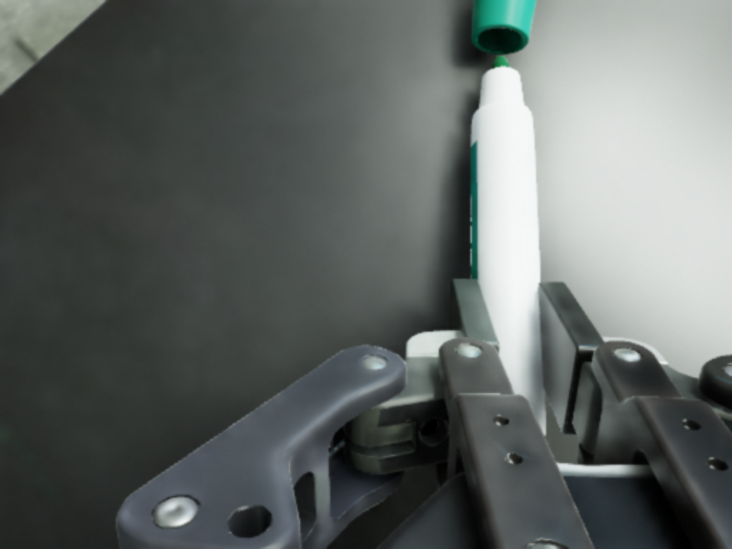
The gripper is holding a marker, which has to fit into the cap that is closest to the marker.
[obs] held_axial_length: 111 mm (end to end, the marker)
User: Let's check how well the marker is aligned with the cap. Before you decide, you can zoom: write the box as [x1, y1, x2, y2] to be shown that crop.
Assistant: [390, 0, 610, 220]
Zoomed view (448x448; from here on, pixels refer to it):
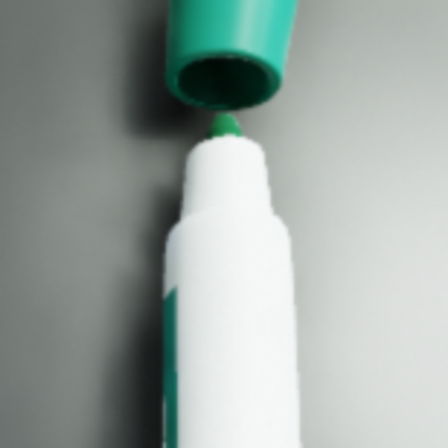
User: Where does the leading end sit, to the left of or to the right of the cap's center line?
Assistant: Right
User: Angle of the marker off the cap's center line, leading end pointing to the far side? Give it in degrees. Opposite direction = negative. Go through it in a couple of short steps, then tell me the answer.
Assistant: If it were straight, the marker would be seen about 60° from end-on
It's seen about 52° from end-on
Its rear end leans 60 - 52 = 8° to the near side, so its leading end points to the far side
=> 8
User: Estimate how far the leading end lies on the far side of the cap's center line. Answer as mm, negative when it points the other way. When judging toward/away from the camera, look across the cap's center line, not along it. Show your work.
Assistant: Leading end at [223, 119], cap at [222, 83]
Gap along the axis ≈ 2.7 mm
Pushed straight in, it lands at [226, 102]
Its miss has a component of 19.0 px to the far side
Scale that way ≈ 3.74 px/mm
Offset = 19.0 / 3.74 = 5.1 mm
=> 5.1
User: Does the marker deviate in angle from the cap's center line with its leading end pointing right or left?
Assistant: Left
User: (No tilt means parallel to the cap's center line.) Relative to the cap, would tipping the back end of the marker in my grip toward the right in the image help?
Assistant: No
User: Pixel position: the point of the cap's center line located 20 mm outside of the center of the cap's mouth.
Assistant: [203, 210]
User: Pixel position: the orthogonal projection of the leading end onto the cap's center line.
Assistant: [220, 100]
